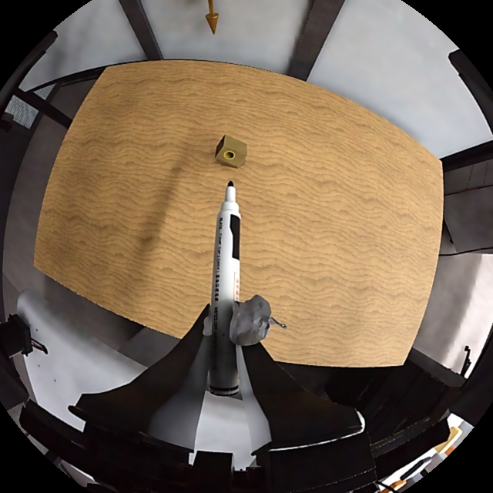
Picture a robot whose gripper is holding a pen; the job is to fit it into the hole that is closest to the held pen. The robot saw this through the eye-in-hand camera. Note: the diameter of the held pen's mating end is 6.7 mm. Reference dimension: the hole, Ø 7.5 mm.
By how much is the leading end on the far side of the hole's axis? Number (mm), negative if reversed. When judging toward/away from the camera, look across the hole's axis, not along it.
-4

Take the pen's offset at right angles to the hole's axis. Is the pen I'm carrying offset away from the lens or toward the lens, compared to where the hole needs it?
It's offset toward the lens.
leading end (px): (230, 181)
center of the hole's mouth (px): (229, 155)
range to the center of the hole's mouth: 16.5 cm
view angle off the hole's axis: 42°
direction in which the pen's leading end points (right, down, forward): [0.01, -0.93, 0.37]
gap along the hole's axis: 31 mm
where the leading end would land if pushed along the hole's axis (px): (232, 152)
